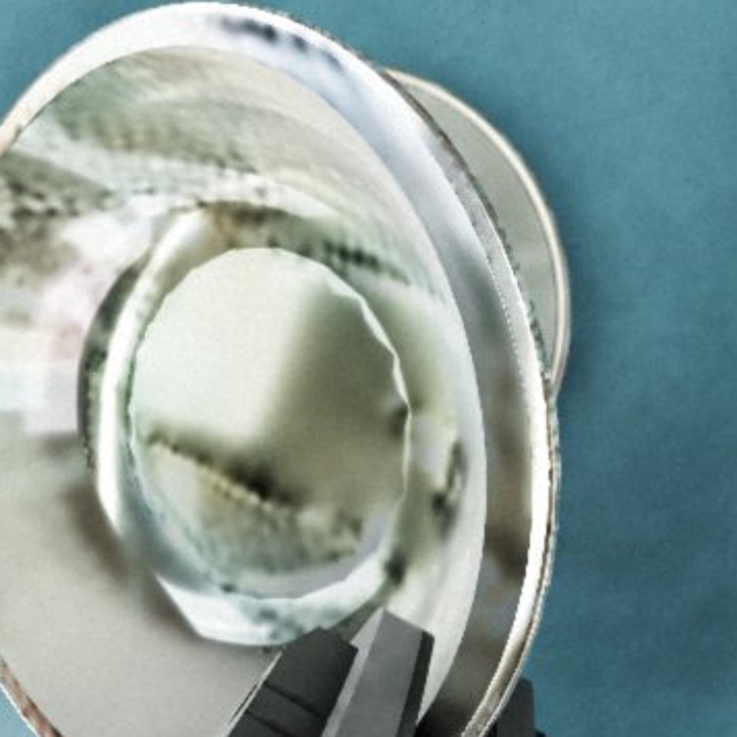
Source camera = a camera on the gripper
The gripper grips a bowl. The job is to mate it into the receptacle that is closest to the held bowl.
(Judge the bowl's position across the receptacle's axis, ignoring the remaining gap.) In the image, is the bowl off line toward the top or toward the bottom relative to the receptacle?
Toward the bottom
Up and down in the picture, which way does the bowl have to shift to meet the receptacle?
Up
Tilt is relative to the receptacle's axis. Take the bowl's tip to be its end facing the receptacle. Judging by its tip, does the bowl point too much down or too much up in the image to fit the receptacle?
down
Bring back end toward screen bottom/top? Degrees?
Toward screen bottom, 8°
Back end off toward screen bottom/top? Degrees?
Toward screen top, 8°
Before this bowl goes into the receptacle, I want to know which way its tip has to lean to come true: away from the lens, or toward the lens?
Away from the lens
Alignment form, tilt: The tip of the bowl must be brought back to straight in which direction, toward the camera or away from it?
The tip must be brought back 7° away from the camera.
